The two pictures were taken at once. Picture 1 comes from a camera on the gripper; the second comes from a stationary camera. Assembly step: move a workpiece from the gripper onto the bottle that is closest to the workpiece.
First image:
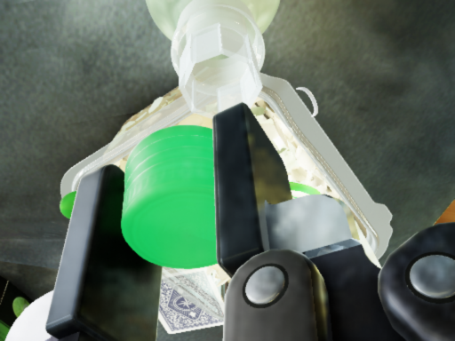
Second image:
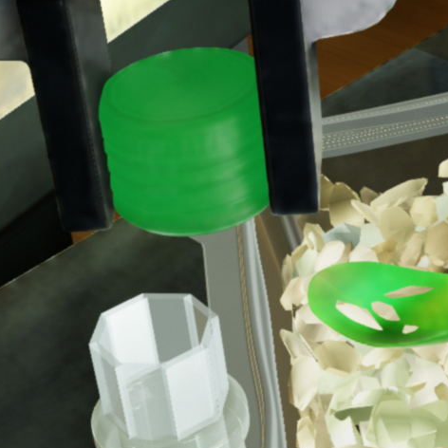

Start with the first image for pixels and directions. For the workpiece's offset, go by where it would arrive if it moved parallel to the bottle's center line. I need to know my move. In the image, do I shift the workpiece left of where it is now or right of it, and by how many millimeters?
Right of it, 8 mm

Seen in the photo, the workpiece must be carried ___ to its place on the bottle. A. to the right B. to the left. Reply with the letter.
A

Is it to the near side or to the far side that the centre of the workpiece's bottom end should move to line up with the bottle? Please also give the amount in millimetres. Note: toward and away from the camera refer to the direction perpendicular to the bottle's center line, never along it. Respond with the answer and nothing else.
6 mm to the near side

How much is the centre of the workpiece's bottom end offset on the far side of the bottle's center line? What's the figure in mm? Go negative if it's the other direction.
6

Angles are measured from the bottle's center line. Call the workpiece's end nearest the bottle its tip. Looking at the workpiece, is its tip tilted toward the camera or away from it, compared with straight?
toward

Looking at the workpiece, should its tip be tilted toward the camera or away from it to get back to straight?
away

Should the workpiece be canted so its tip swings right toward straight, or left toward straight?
Right

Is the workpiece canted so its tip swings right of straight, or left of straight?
Left
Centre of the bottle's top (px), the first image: (220, 86)
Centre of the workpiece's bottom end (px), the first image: (186, 167)
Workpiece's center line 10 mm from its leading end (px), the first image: (187, 201)
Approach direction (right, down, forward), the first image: [-0.05, -0.65, 0.76]
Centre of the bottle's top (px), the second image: (153, 330)
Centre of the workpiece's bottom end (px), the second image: (200, 195)
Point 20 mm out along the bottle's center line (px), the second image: (133, 222)
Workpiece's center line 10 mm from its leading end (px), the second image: (190, 134)
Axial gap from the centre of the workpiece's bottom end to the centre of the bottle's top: 23 mm
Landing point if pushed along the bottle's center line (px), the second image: (219, 320)
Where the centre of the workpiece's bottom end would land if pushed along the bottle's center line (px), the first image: (188, 109)

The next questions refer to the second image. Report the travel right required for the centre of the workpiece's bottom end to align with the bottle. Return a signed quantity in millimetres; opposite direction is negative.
-10

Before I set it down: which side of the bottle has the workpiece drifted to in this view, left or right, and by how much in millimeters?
Right, 10 millimeters
